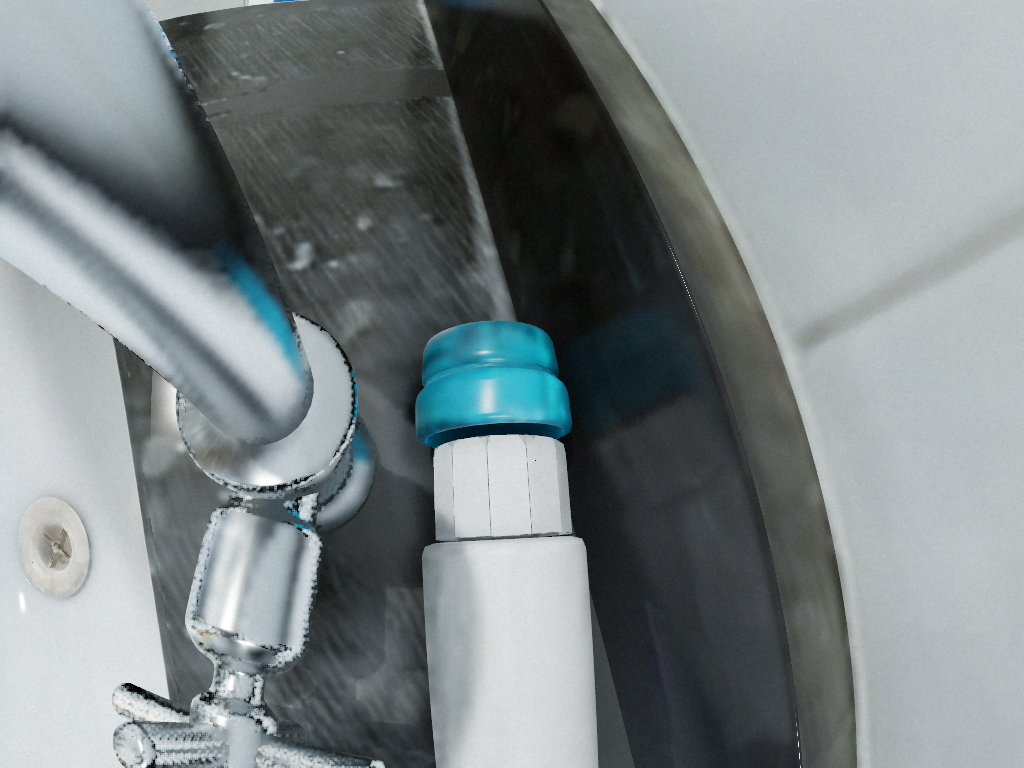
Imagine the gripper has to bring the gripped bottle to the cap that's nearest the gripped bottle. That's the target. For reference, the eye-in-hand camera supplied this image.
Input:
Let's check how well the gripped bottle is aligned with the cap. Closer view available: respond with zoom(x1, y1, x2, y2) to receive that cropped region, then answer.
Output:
zoom(210, 298, 680, 768)
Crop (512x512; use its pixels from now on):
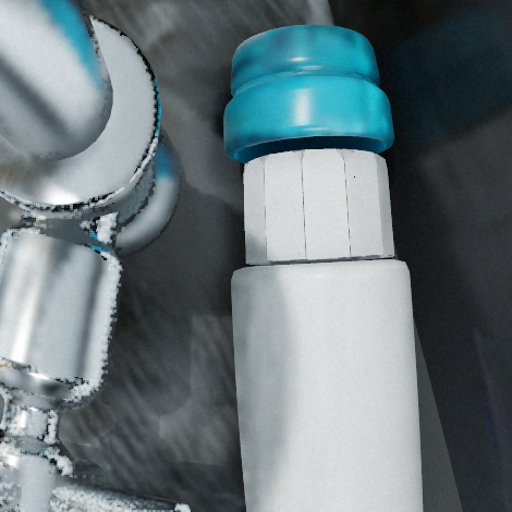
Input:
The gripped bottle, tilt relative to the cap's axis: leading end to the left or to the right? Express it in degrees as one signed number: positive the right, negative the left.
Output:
+1
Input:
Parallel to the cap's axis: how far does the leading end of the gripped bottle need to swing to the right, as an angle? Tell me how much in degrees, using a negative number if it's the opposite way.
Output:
-1
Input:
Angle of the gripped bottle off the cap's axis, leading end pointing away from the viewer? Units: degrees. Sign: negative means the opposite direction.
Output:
+3
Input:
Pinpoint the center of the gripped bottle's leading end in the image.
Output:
(314, 166)
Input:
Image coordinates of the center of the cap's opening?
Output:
(310, 152)
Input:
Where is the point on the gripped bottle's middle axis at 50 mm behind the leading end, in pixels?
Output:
(326, 380)
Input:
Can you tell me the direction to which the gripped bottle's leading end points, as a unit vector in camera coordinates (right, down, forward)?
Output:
[-0.06, -0.94, 0.35]
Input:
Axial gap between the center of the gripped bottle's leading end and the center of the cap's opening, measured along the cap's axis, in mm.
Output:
2.7 mm
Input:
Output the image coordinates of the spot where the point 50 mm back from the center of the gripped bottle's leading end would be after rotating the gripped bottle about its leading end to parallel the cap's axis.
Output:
(331, 378)
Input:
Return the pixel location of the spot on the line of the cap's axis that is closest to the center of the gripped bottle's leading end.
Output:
(311, 164)
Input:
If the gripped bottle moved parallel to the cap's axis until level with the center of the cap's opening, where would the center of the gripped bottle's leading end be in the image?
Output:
(313, 154)
